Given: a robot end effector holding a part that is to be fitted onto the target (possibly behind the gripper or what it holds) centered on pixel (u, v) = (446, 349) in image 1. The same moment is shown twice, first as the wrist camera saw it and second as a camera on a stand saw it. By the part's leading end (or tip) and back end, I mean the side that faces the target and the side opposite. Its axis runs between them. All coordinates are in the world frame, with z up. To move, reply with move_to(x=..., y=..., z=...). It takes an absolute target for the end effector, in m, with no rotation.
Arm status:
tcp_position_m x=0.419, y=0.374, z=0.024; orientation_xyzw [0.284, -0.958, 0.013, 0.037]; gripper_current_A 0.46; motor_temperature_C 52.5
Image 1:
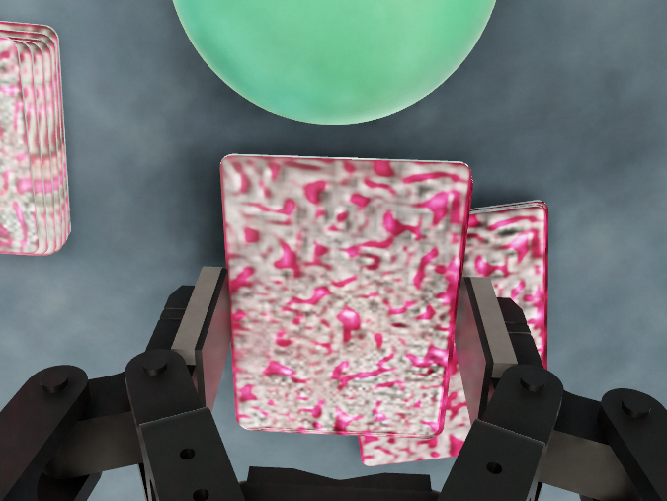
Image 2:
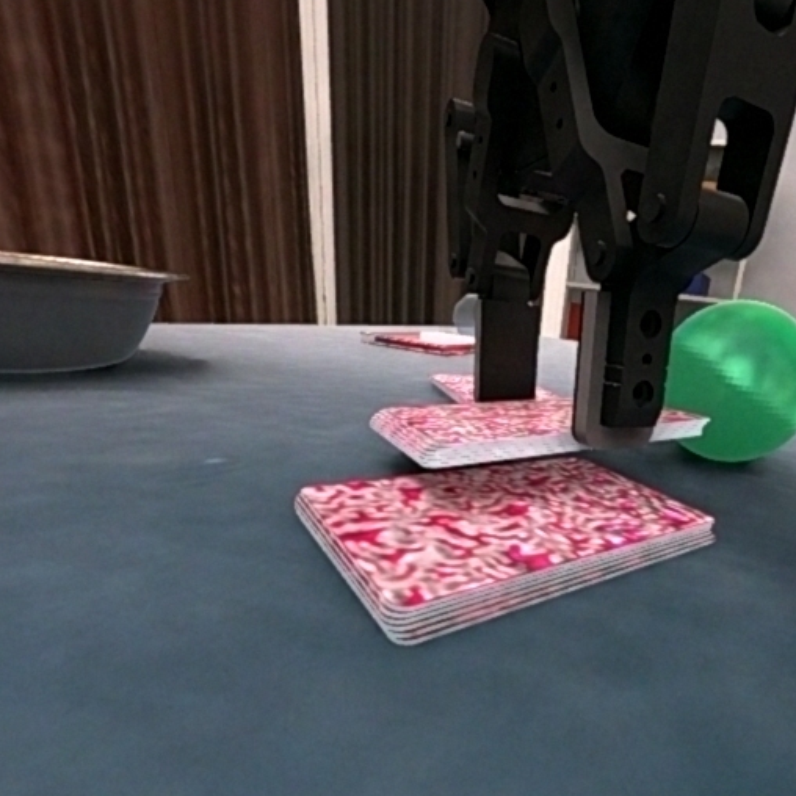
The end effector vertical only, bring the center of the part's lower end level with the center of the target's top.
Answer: move_to(x=0.419, y=0.374, z=0.013)
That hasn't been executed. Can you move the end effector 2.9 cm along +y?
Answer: move_to(x=0.419, y=0.403, z=0.024)
